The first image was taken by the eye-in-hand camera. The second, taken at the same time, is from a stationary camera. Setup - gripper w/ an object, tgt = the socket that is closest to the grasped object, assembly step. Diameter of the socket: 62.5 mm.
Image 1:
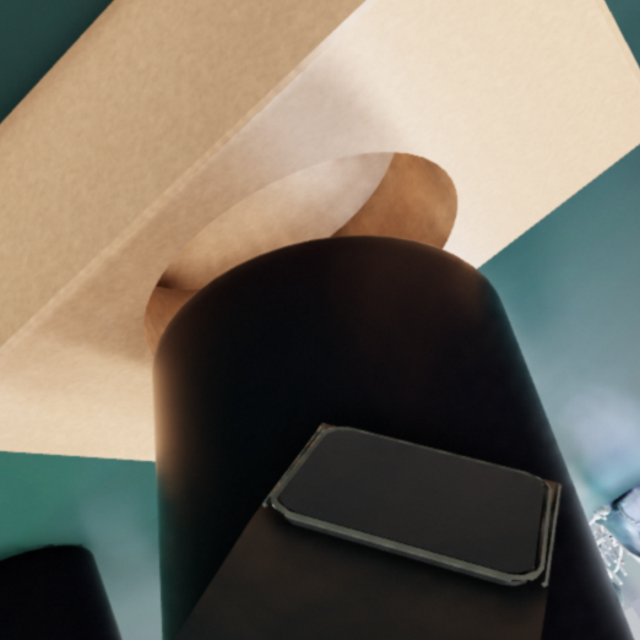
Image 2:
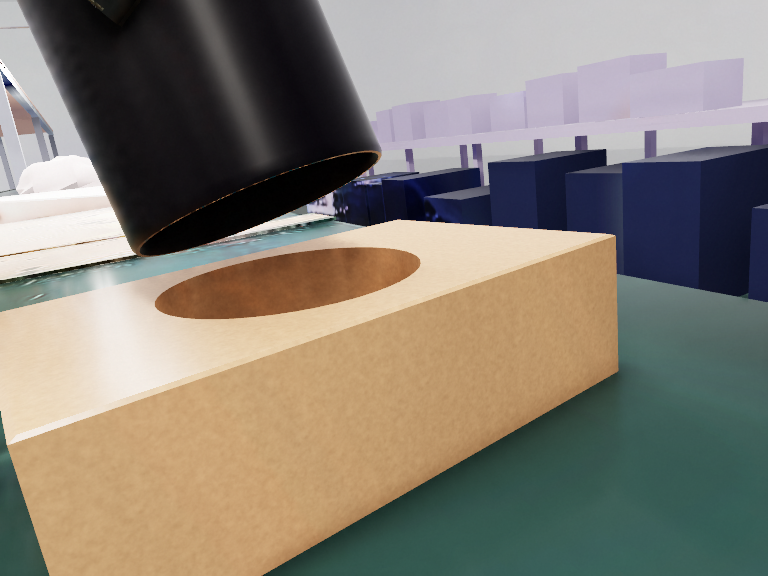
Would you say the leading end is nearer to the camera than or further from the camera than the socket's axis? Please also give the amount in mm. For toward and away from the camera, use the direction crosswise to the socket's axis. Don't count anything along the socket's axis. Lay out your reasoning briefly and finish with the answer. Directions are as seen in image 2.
Image 2: leading end at (264, 206), socket at (291, 276)
Image 1: leading end at (331, 360), socket at (307, 278)
Let g be the gap along the axis, d the offset away from image 2's camera, and s the offset to the right in image 2
s ≈ -3.5 mm
In image 2 it looks 17.2 mm out along the axis: 0.98 g + 0.21 d = 17.2
In image 1 it looks 14.4 mm out along the axis: 0.87 g - 0.48 d + 0.03 s = 14.4
Solving: g = 17.3 mm, d = 1.1 mm
Final answer: Further, 1.1 mm
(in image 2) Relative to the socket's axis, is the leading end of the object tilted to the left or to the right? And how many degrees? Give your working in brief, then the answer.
Leading end at (264, 206)
30 mm back along its center line: (211, 86)
If it were straight, that would be at (240, 71)
The difference has a component of 32.7 px to the left
At about 4.53 px/mm, that's 32.7 / 4.53 = 7.2 mm
Its rear end leans asin(7.2 / 30) = 14° that way, so its leading end points to the right
Final answer: Right, 14°
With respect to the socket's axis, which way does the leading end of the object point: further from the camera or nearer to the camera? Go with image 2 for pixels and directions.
Nearer
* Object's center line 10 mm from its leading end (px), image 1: (341, 408)
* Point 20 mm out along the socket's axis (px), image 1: (356, 366)
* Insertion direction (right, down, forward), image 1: [-0.43, -0.78, 0.46]
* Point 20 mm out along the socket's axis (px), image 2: (277, 193)
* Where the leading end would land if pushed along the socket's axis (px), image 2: (276, 277)
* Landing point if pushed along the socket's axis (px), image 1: (289, 283)
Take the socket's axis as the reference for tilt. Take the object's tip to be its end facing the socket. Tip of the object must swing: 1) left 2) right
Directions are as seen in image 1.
1
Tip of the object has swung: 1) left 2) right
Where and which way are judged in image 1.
2
